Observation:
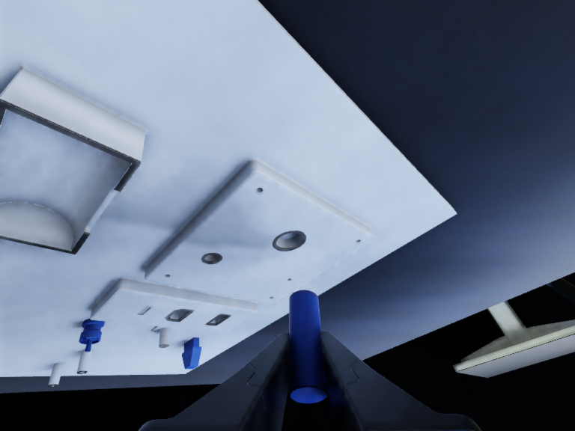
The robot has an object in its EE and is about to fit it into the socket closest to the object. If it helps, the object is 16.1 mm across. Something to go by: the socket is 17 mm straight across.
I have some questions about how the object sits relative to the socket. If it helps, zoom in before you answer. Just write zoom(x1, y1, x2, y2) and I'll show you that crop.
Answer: zoom(220, 210, 440, 430)
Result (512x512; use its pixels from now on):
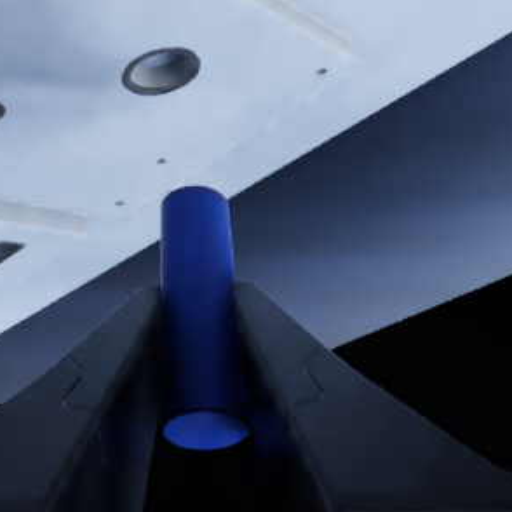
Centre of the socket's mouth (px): (161, 72)
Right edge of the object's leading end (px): (227, 202)
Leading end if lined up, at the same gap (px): (195, 202)
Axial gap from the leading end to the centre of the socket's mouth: 37.7 mm
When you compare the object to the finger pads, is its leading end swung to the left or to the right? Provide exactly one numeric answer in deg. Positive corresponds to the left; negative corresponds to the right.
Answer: 0.8
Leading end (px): (194, 206)
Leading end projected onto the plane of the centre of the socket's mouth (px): (160, 76)
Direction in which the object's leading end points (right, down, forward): [0.00, -0.58, 0.81]
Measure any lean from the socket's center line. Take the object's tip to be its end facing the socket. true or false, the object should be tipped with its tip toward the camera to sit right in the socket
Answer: true
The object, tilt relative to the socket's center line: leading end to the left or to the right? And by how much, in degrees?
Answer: 9.4° right
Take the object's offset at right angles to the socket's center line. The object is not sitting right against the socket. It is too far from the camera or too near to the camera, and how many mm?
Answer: Too far from the camera, by 2.1 mm.
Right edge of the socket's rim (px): (192, 64)
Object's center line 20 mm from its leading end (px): (198, 282)
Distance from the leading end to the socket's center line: 2.2 mm
